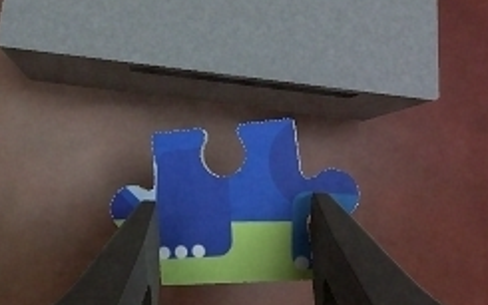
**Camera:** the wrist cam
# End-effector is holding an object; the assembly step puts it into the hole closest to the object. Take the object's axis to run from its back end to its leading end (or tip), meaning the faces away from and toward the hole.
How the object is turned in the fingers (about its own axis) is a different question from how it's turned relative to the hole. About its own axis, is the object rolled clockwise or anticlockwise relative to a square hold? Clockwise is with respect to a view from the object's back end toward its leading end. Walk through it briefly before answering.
Across its leading end, its midline runs from [153, 134] to [293, 118]
Square in the fingers, that would run from [150, 132] to [293, 120]
So it's rolled about 12° anticlockwise
So: anticlockwise
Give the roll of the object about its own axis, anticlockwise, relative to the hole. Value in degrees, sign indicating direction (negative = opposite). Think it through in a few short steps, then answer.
Across its leading end, its midline runs from [153, 134] to [293, 118]
Matched to the hole, that would run from [150, 131] to [291, 122]
So it's rolled about 21° anticlockwise
So: 21
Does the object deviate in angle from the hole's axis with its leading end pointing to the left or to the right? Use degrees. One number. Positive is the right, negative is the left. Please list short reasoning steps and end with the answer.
Leading end at [221, 126]
20 mm back along its center line: [231, 230]
If it were straight, that would be at [212, 229]
The difference has a component of 18.8 px to the right
At about 5.18 px/mm, that's 18.8 / 5.18 = 3.6 mm
Its back end leans asin(3.6 / 20) = 10° that way, so its leading end points to the left
So: -10
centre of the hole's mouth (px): [243, 82]
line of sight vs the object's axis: 83°
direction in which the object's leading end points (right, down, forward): [-0.07, -0.95, 0.29]
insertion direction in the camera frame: [0.11, -0.96, 0.27]
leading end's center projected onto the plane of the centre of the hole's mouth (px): [226, 68]
